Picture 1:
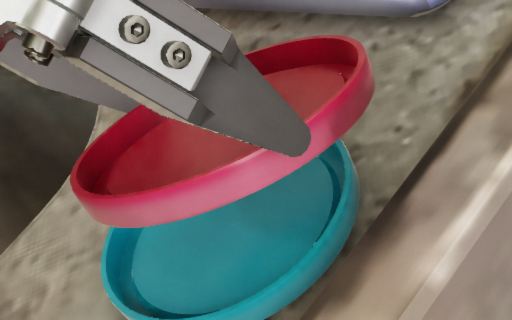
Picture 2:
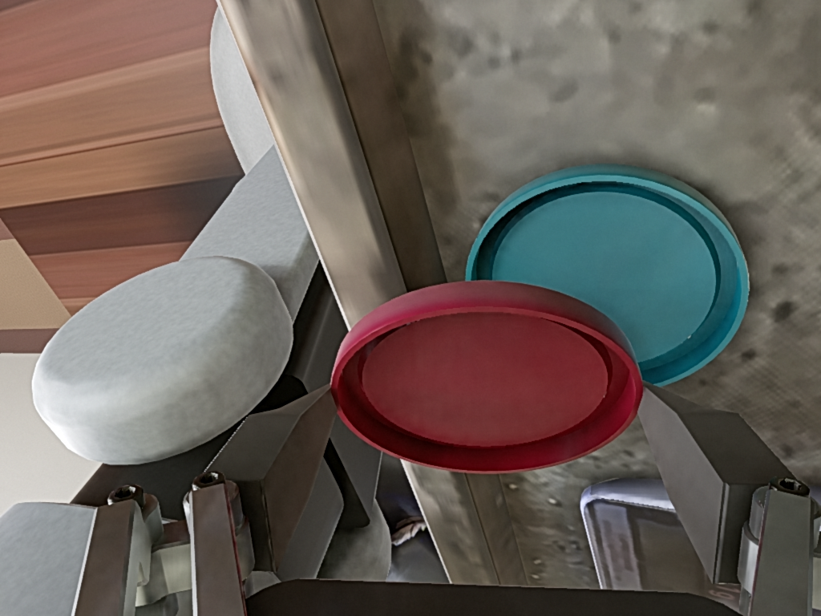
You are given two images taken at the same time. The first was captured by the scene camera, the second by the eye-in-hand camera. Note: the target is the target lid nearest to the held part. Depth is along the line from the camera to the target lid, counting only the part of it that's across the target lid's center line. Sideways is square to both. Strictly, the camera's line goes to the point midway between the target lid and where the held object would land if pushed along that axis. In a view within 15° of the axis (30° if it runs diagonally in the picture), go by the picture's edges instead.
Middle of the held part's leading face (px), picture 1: (229, 141)
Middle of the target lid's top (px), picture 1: (221, 212)
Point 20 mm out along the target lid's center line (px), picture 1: (189, 164)
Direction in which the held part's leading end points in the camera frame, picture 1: [0.40, 0.85, 0.34]
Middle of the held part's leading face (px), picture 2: (481, 378)
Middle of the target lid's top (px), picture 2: (596, 298)
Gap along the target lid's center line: 36.0 mm
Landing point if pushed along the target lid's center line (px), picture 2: (504, 300)
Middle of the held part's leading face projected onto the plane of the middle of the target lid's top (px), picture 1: (288, 233)
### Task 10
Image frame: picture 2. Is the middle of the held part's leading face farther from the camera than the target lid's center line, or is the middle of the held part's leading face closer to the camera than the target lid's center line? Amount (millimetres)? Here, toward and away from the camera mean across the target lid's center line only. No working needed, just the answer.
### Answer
Farther, 7.1 mm
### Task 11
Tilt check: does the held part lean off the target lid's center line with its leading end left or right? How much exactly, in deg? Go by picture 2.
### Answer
Left, 13 degrees
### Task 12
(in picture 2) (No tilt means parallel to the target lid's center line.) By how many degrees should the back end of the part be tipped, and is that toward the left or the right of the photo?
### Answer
13°, toward the left.
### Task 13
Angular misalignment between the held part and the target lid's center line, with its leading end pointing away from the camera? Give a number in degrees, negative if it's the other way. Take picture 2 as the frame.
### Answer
-10
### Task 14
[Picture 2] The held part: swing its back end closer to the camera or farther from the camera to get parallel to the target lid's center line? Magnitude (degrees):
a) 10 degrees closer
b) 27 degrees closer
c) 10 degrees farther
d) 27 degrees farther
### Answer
a
